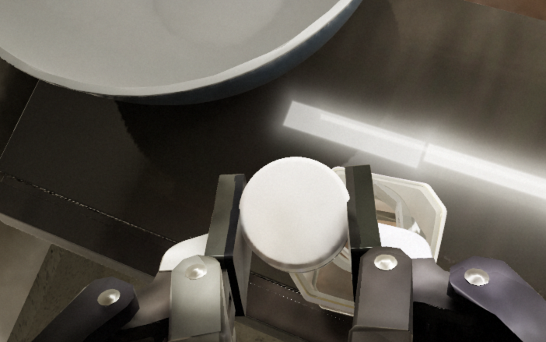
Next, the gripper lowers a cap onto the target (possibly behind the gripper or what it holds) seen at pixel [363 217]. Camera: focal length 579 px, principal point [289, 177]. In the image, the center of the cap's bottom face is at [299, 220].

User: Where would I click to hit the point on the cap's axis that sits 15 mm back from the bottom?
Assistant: [295, 215]

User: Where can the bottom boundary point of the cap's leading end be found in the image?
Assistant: [299, 273]

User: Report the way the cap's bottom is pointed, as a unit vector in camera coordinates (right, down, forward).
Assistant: [0.08, 0.16, 0.98]

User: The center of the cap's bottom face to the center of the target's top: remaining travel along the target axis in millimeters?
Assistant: Unclear when looking along the axis: about 7 to 26 mm. A side view would settle it.

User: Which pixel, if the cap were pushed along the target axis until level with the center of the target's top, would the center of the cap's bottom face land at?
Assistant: [304, 227]

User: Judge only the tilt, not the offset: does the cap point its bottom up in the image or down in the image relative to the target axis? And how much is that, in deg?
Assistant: 5° up

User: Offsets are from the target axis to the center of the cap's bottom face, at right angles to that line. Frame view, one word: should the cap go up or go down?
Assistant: up

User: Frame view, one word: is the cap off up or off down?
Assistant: down

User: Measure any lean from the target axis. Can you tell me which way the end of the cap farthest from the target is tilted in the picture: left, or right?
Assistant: Right

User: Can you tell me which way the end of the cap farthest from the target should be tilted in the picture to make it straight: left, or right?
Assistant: Left
